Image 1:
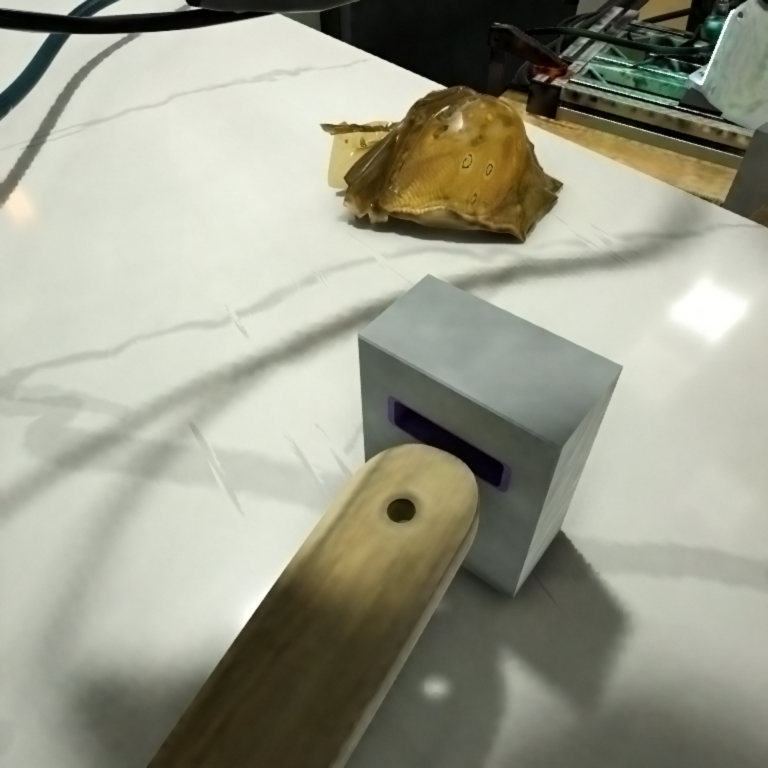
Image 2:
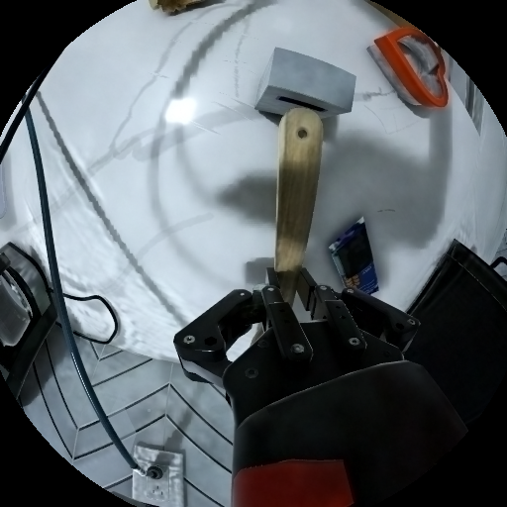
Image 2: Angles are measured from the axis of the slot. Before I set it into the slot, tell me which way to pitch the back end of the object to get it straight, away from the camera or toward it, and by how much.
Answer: Toward the camera by 2.8°
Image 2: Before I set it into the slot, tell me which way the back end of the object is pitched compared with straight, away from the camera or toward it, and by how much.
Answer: Away from the camera by 2.8°
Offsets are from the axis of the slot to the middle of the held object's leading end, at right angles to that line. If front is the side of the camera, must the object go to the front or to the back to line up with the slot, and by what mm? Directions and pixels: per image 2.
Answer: To the front, 2.5 mm.
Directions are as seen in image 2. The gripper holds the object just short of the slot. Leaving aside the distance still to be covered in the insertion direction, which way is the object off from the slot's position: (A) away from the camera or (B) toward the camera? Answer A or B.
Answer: A
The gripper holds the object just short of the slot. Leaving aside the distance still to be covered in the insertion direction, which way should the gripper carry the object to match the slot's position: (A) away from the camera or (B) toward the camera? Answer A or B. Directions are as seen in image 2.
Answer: B
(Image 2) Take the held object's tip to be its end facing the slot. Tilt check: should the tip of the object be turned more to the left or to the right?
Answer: right
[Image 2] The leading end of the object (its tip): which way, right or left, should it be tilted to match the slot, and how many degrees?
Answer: Right, 7.7°
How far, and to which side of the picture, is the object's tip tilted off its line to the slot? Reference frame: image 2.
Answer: 7.7° to the left
